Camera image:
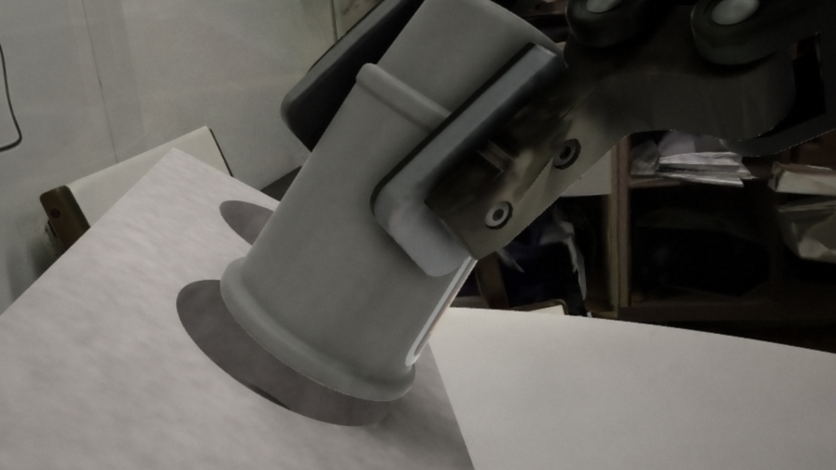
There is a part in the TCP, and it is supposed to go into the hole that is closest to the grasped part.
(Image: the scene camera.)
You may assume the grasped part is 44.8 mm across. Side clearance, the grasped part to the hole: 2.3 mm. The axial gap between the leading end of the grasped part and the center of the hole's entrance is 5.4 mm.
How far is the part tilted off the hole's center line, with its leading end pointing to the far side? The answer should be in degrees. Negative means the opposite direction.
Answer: 1

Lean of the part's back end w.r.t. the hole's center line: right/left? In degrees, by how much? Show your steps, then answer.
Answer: Leading end at (315, 332)
50 mm back along its center line: (443, 118)
If it were straight, that would be at (441, 117)
The difference has a component of 2.5 px right
At about 5.35 px/mm, that's 2.5 / 5.35 = 0.5 mm
Its back end leans asin(0.5 / 50) = 1° that way, so its leading end points left
So: 1° right

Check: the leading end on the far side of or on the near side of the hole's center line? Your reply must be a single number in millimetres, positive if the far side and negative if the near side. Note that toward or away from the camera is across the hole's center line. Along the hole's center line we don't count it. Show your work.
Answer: Leading end at (315, 332), hole at (286, 346)
Gap along the axis ≈ 5.4 mm
Pushed straight in, it lands at (302, 353)
Its miss has a component of 2.1 px to the far side
Scale that way ≈ 1.89 px/mm
Offset = 2.1 / 1.89 = 1.1 mm
So: 1.1

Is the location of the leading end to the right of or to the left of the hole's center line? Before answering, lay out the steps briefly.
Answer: Leading end at (315, 332), hole at (286, 346)
Gap along the axis ≈ 5.4 mm
Pushed straight in, it lands at (302, 353)
Its miss has a component of 17.4 px right
Scale that way ≈ 4.79 px/mm
Offset = 17.4 / 4.79 = 3.6 mm
So: Right

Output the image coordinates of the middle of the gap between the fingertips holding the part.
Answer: (353, 196)

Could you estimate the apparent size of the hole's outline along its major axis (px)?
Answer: 240

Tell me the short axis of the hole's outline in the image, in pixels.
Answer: 96

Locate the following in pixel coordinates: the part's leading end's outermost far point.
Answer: (331, 301)

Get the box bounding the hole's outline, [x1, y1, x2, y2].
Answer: [176, 279, 389, 426]

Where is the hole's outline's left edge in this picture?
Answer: (184, 286)

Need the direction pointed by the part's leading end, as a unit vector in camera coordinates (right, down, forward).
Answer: [-0.48, 0.82, 0.30]

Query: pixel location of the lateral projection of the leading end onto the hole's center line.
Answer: (298, 325)
